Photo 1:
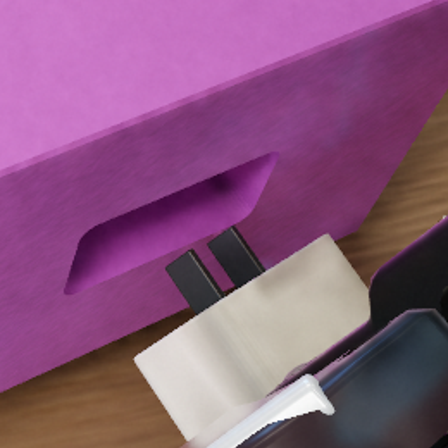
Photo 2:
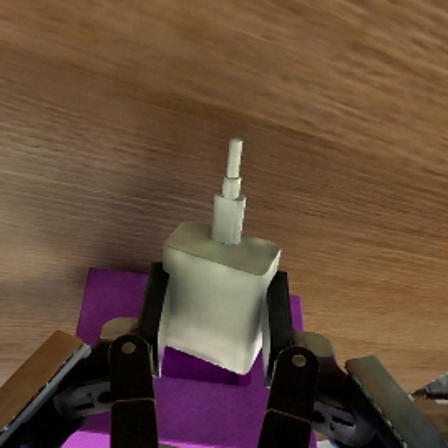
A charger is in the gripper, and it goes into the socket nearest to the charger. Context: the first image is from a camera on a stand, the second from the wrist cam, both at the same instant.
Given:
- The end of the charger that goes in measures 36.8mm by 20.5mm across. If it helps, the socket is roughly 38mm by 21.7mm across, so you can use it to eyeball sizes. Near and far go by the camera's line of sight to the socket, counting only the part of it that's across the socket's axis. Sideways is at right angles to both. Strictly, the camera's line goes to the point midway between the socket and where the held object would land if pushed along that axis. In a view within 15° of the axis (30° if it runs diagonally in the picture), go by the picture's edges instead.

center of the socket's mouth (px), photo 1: (171, 224)
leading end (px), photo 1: (199, 245)
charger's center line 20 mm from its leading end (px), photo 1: (274, 353)
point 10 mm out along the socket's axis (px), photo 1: (205, 272)
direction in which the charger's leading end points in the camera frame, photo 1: [-0.54, -0.82, 0.21]
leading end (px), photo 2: (209, 358)
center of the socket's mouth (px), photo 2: (206, 358)
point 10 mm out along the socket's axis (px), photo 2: (211, 346)
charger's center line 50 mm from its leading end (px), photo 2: (220, 260)
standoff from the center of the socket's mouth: 6.8 mm
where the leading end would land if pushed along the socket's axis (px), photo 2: (206, 365)
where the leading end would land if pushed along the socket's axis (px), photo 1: (176, 212)
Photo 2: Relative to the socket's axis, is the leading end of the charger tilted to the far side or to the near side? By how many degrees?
near side, 11 deg
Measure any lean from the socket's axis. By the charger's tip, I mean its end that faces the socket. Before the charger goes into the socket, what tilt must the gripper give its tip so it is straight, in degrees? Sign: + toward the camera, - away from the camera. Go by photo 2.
-11°
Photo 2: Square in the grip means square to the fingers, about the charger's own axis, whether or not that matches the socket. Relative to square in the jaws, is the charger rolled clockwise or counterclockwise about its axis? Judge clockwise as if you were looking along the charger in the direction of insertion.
clockwise
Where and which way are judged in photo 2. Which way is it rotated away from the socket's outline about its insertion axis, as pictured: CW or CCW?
CW
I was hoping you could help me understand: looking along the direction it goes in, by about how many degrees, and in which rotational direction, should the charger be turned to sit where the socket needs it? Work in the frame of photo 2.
25° counterclockwise
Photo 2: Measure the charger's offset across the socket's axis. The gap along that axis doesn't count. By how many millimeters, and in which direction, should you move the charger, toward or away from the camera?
3.3 mm away from the camera
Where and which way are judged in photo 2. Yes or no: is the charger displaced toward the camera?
Yes
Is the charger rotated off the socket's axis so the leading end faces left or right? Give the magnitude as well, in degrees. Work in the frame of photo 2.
right, 12 deg
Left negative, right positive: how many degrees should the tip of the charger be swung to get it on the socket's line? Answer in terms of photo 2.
-12°
